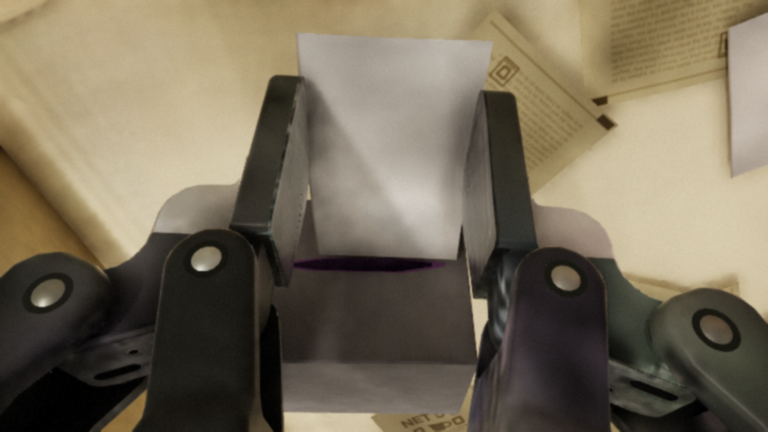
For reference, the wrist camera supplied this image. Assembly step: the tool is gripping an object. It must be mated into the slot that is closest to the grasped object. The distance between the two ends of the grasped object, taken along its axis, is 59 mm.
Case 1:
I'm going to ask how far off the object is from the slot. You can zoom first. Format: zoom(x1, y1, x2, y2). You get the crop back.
zoom(160, 0, 550, 390)
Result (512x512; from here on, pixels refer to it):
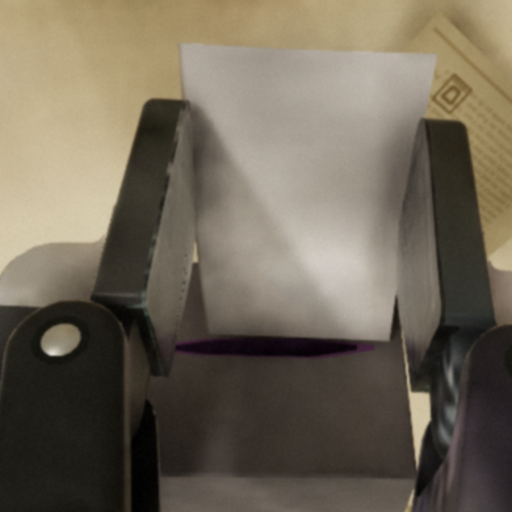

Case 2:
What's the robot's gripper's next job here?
Tilt the object's rear end 3° to the left and 14° nearer to the camera, pivoting on its leading end. Move the object 7.3 mm to the left and 0.8 mm nearer to the camera. Then push it straight in.
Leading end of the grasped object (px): [298, 338]
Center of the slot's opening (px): [263, 347]
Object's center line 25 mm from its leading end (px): [299, 238]
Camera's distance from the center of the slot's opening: 12.4 cm
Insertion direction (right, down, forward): [0.03, 0.60, 0.80]
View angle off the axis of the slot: 31°
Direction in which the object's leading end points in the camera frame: [-0.01, 0.78, 0.63]

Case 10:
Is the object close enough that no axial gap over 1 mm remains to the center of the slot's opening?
Yes
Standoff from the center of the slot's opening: 1.0 mm
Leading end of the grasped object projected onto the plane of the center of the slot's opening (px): [298, 341]
